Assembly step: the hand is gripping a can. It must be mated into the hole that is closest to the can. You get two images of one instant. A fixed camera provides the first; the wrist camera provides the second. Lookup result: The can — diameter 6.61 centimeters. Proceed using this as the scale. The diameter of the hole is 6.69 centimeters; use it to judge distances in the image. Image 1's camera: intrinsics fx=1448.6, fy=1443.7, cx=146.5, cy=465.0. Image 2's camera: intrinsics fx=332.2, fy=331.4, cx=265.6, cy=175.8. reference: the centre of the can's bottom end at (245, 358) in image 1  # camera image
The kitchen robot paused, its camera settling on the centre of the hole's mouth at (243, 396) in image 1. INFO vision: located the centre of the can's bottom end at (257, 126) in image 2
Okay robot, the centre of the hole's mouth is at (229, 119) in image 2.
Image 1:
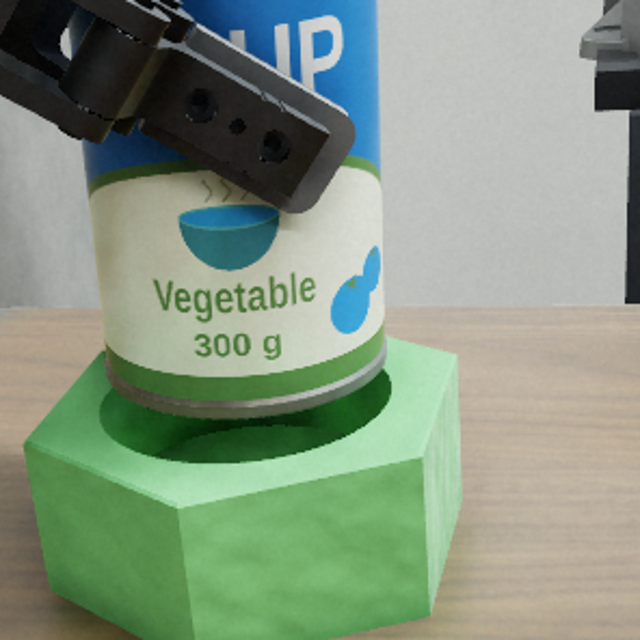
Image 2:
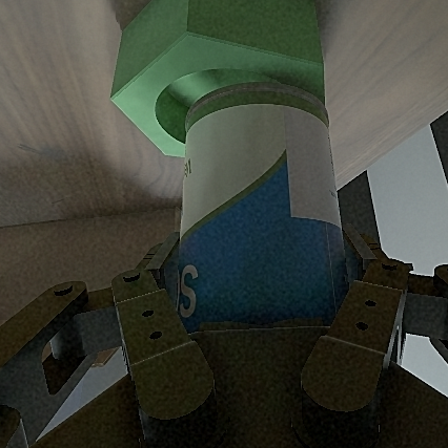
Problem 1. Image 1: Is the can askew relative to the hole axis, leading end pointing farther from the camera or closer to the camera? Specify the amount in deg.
0 deg
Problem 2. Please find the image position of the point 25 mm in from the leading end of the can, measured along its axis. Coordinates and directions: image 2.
(259, 175)
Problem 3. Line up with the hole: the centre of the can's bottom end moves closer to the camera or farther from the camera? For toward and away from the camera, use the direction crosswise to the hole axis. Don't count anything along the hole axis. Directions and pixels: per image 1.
closer
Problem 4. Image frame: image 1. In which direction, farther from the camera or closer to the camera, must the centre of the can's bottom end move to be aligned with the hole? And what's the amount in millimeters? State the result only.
13.1 mm closer
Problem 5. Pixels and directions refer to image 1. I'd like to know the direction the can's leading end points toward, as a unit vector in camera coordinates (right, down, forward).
[0.09, 0.89, 0.46]
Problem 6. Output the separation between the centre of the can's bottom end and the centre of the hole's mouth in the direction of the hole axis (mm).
3.7
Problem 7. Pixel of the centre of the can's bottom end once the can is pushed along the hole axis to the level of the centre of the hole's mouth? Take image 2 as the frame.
(257, 120)
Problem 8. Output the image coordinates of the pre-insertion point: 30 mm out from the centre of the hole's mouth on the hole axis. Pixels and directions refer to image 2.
(229, 176)
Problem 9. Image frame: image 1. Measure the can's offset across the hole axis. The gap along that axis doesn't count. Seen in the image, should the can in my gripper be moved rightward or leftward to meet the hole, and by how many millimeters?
Leftward, 1.3 mm
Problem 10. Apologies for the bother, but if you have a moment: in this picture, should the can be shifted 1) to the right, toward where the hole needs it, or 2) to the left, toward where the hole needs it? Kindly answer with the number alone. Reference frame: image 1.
2
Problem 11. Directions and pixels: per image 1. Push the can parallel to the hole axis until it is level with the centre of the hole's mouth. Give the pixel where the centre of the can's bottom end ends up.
(246, 372)
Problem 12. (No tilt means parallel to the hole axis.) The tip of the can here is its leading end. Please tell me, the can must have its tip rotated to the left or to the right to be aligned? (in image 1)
To the right.
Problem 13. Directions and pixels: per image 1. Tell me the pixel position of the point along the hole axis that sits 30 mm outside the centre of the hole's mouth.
(230, 272)
